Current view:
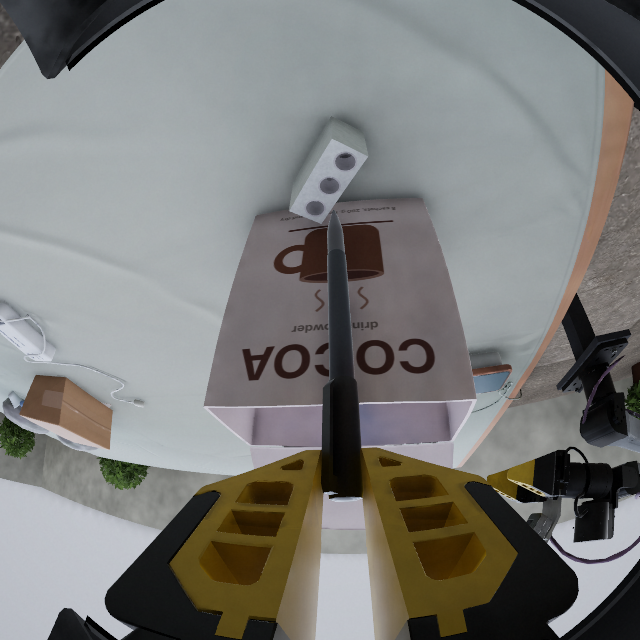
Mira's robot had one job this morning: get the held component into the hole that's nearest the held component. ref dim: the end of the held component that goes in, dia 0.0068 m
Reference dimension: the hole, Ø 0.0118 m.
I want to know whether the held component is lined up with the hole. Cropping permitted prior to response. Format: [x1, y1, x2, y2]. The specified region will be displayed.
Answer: [280, 170, 380, 270]
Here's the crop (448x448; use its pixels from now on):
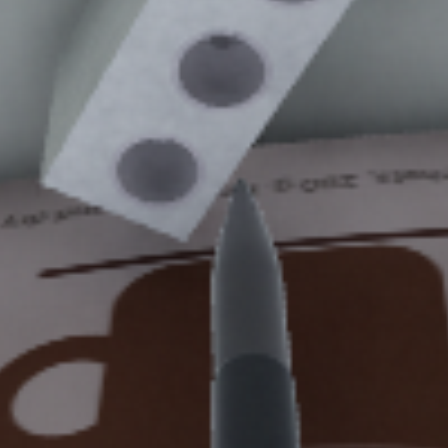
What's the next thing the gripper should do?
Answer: Swing the held component's back end 5.1° away from the camera, pivoting on its leading end. Move the held component 2.5 mm left and 2.8 mm towards the camera. Then slide it straight in.
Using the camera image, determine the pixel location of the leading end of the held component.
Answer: [241, 180]
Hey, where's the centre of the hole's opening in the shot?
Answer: [221, 72]
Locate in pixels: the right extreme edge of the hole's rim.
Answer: [265, 72]
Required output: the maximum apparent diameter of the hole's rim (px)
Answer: 87
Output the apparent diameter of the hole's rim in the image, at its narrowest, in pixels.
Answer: 71
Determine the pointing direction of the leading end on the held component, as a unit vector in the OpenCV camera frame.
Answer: [0.01, -0.77, 0.64]
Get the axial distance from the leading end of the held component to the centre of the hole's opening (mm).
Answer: 21.7
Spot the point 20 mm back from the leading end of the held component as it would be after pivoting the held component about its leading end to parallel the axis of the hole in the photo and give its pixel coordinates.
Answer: [242, 280]
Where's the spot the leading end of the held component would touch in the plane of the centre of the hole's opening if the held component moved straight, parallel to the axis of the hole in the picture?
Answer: [239, 89]
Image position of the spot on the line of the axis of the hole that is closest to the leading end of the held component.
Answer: [221, 162]
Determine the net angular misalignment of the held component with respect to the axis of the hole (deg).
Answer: 5.2
